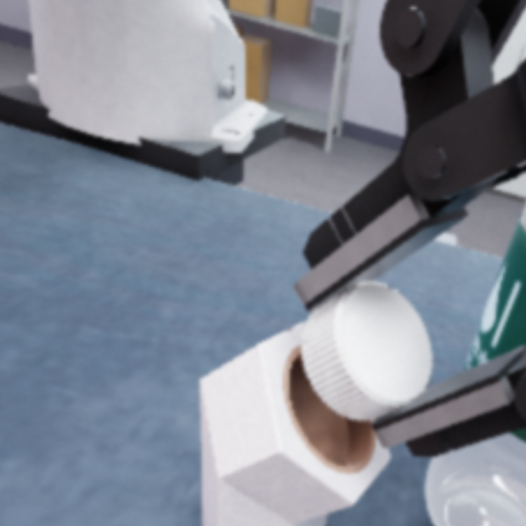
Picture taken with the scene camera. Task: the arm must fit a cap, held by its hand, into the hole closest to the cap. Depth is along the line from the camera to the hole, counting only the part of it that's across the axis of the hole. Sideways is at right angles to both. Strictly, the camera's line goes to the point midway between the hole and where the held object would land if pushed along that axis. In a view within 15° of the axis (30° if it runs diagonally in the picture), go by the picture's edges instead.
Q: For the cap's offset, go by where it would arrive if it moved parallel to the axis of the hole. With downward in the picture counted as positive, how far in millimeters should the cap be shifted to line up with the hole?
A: +8.6 mm
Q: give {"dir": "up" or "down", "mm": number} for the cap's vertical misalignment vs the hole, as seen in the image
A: {"dir": "up", "mm": 8.6}
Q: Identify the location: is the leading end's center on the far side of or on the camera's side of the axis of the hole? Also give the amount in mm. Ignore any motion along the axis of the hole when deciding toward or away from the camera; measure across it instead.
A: 0.2 mm to the camera's side
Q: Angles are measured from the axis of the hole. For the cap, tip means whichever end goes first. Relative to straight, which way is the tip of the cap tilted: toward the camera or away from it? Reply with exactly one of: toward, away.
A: away
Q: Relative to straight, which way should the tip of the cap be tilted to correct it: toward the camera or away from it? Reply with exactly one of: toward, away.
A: toward
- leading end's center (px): (353,361)
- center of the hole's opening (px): (333,408)
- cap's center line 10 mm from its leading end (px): (378,348)
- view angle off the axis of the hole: 55 degrees
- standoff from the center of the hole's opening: 11.8 mm
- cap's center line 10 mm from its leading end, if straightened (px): (384,345)
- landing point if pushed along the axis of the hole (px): (318,378)
